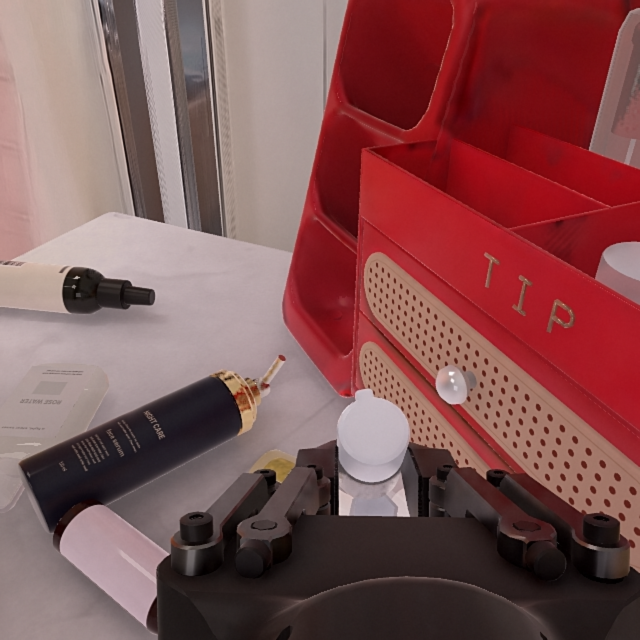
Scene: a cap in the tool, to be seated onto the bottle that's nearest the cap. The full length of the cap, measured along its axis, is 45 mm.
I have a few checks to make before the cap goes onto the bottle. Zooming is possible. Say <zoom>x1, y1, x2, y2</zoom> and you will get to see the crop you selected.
<zoom>210, 320, 490, 600</zoom>
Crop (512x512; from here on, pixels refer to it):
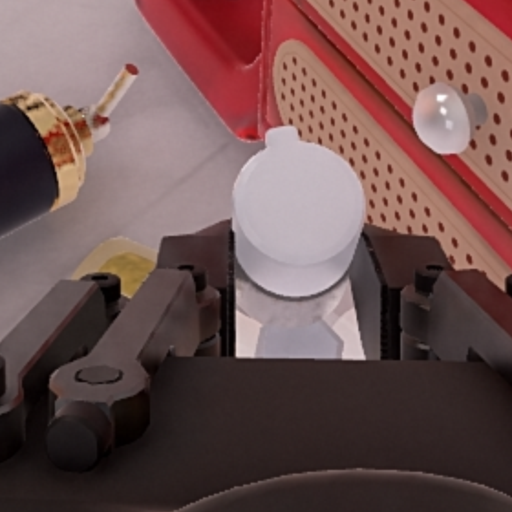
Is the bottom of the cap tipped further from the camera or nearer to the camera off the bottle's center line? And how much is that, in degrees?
further, 28 degrees
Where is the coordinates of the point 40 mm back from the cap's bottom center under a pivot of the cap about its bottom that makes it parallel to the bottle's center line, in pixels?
(299, 123)
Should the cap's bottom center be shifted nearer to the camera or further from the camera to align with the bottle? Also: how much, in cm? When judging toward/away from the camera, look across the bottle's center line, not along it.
nearer, 0.34 cm
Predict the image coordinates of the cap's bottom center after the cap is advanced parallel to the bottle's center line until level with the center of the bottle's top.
(284, 334)
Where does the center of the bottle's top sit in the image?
(299, 348)
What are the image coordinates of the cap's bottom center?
(288, 269)
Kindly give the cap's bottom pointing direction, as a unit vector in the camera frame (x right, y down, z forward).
[0.03, 0.49, 0.87]
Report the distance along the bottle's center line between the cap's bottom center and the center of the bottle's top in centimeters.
2.03 cm
